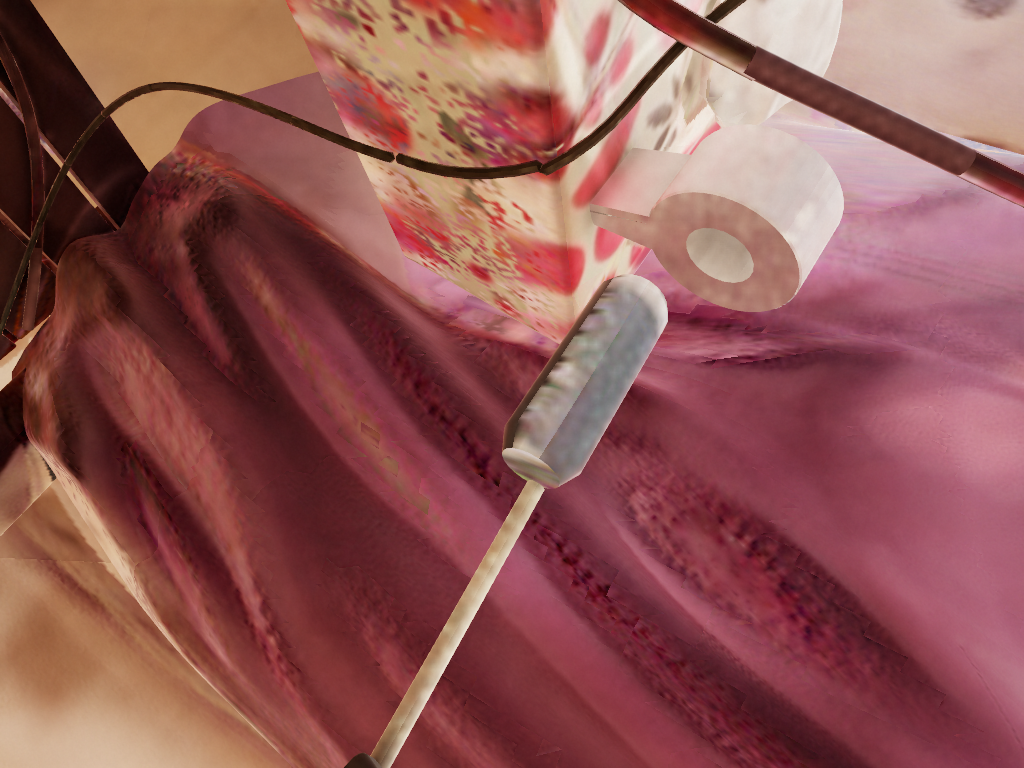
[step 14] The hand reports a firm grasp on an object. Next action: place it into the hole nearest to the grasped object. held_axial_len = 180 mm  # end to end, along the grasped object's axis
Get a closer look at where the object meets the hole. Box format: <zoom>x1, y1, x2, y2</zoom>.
<zoom>420, 0, 920, 500</zoom>
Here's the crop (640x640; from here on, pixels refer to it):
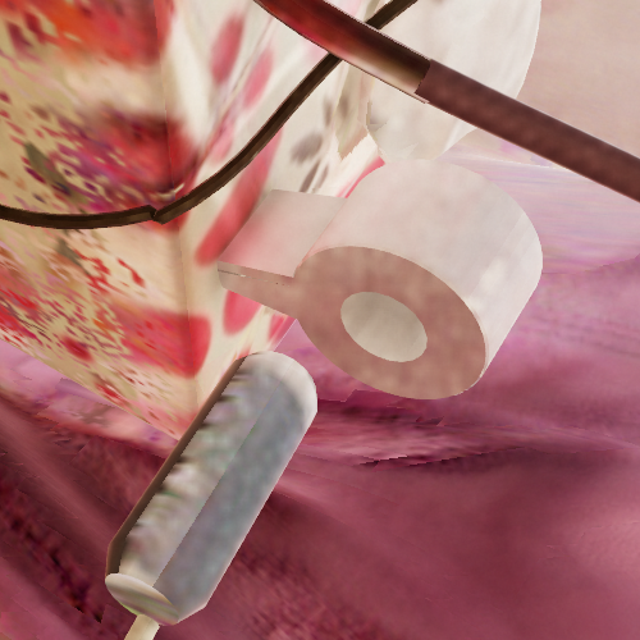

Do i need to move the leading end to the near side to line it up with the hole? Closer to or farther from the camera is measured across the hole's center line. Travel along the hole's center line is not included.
no

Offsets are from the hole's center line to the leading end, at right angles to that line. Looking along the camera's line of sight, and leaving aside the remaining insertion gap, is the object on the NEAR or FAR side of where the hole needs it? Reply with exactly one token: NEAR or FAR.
NEAR

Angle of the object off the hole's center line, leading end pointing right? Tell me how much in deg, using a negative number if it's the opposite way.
-4

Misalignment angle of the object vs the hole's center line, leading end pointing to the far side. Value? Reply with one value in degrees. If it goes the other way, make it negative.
9

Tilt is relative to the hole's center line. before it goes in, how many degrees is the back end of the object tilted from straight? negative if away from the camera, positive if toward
+9°

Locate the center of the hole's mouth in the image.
(382, 327)

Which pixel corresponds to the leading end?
(279, 378)

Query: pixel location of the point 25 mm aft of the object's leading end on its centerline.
(231, 459)

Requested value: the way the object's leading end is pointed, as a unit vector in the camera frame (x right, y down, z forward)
[0.49, -0.74, 0.46]

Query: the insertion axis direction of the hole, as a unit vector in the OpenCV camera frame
[0.57, -0.76, 0.31]

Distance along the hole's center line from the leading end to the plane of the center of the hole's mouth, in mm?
33.6 mm

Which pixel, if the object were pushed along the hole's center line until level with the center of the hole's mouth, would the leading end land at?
(352, 275)

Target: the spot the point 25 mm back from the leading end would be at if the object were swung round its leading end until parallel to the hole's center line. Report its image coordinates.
(220, 463)
